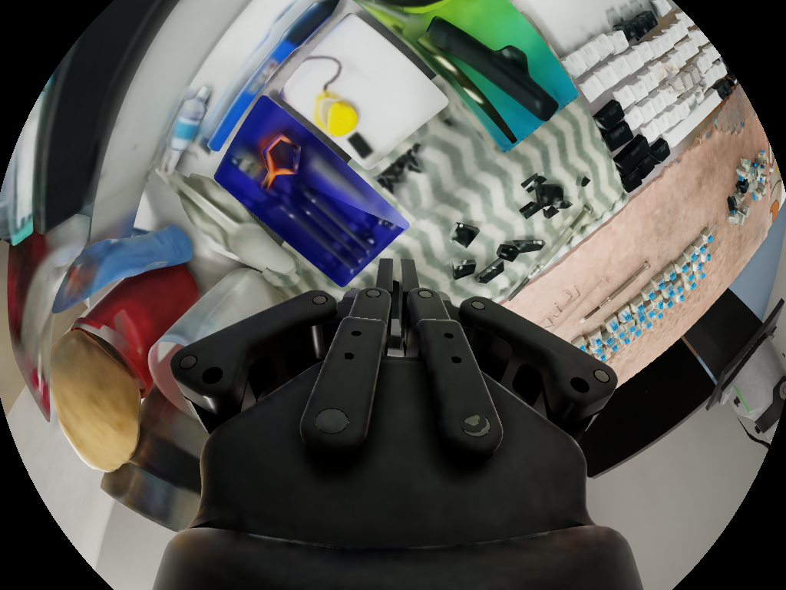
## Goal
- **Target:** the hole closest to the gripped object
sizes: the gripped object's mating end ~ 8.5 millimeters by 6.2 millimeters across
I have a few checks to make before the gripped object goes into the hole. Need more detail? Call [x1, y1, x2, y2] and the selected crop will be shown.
[330, 250, 440, 360]
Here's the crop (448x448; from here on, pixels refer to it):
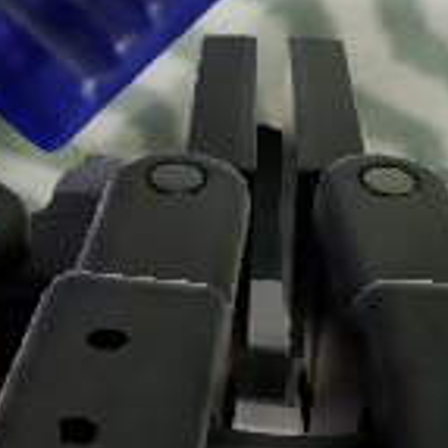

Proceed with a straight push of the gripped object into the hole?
No. Twist the gripped object 26 degrees counterclockwise, as seen from its back end. Then push it straight in.

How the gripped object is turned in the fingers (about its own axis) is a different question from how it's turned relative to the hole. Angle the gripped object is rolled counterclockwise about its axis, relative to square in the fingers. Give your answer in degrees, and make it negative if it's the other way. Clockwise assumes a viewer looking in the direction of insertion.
-28

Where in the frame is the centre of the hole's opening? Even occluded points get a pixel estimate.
(250, 372)

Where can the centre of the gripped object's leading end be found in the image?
(266, 273)

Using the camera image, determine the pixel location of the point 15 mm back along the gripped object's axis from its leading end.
(278, 181)

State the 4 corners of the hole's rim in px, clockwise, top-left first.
(210, 345), (293, 353), (292, 401), (205, 393)

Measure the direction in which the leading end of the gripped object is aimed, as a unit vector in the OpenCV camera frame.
[-0.09, 0.82, 0.56]

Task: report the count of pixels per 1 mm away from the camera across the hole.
4.8

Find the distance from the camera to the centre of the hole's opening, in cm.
16.6 cm

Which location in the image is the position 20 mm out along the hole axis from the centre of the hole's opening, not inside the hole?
(264, 267)

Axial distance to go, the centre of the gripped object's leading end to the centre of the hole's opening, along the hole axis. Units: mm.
19.0 mm

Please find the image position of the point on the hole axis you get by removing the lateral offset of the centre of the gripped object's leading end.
(264, 272)

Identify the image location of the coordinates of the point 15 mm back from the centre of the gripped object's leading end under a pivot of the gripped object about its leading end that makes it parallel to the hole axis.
(278, 182)
